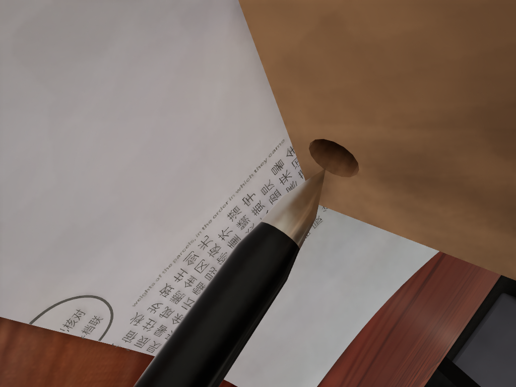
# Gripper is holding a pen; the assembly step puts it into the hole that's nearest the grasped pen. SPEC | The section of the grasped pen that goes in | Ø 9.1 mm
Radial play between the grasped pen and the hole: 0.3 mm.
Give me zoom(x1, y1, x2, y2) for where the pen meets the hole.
zoom(150, 100, 410, 360)
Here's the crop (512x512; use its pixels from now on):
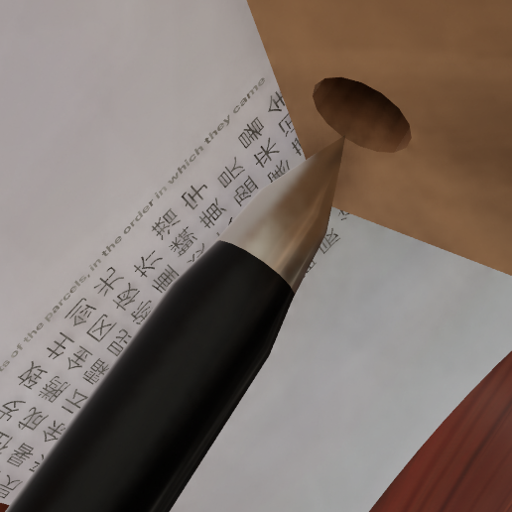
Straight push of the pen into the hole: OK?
Yes. It's lined up and straight, so slide it straight in.
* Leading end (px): [345, 134]
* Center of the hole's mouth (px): [360, 116]
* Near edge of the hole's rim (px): [377, 90]
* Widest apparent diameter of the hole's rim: 109 px
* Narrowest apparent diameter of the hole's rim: 56 px
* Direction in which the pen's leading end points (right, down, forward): [0.57, -0.77, 0.30]
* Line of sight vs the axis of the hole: 59 deg
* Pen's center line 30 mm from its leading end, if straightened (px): [149, 430]
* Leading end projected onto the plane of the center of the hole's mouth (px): [357, 117]
